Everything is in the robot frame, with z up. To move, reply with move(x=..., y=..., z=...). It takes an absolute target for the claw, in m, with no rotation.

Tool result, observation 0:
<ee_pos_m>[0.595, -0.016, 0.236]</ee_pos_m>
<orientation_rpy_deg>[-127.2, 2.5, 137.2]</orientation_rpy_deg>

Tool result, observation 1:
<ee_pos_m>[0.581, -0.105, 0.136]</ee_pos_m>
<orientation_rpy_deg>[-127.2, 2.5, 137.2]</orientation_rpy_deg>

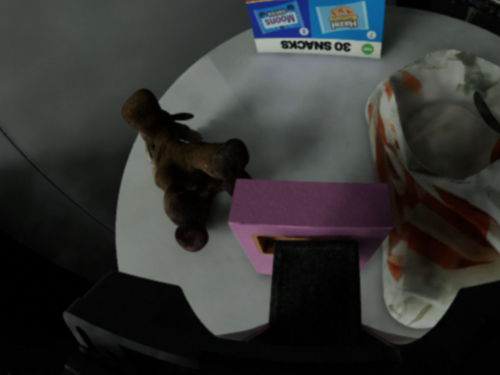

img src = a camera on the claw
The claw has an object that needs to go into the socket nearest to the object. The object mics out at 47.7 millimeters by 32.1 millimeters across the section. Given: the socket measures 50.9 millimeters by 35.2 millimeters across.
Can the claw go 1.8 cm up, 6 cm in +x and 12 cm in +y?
move(x=0.641, y=0.015, z=0.154)

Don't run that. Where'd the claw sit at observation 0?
[0.595, -0.016, 0.236]

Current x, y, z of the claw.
[0.581, -0.105, 0.136]
